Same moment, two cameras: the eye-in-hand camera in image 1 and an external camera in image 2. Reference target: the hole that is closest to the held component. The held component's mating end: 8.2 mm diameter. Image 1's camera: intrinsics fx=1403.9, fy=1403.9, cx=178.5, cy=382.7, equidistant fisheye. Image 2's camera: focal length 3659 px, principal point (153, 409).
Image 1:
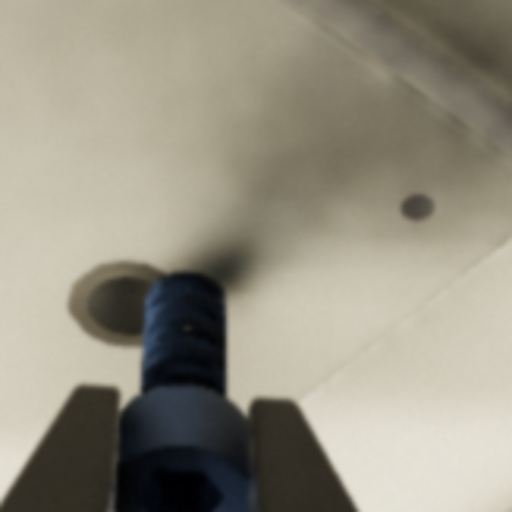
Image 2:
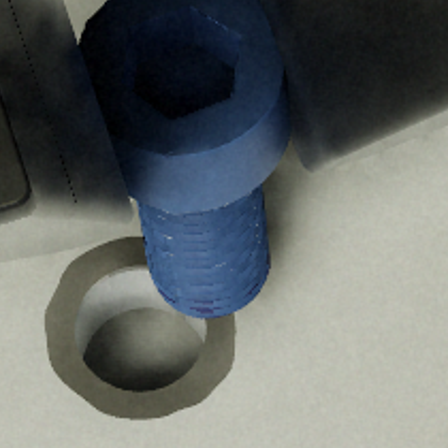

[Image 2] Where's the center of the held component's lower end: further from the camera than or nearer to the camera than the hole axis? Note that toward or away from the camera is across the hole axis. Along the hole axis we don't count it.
further
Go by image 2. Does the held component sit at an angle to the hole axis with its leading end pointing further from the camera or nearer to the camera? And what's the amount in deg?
8° nearer
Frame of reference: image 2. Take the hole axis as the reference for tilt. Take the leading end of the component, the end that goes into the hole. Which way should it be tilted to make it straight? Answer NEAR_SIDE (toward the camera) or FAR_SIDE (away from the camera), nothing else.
FAR_SIDE
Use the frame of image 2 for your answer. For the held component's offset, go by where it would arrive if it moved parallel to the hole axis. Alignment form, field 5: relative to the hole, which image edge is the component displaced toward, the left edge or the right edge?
Right edge
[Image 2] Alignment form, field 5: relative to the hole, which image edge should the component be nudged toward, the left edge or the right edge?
Left edge
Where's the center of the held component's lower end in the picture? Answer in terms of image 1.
(185, 299)
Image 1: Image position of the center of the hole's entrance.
(129, 306)
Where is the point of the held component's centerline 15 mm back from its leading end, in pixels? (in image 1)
(183, 397)
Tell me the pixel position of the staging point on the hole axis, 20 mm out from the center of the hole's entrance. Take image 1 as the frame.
(117, 459)
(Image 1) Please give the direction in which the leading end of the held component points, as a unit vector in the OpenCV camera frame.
[0.02, -0.66, 0.75]
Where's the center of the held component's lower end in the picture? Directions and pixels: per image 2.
(209, 262)
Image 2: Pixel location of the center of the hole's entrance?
(140, 328)
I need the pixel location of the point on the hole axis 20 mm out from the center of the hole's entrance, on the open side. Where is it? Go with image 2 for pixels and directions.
(128, 236)
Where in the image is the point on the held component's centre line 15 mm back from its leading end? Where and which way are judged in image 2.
(194, 161)
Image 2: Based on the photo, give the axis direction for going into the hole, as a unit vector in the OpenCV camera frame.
[0.03, 0.26, 0.96]
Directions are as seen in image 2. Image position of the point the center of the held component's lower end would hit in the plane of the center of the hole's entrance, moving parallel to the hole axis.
(209, 267)
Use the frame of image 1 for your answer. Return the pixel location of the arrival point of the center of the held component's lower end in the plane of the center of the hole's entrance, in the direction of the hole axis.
(185, 292)
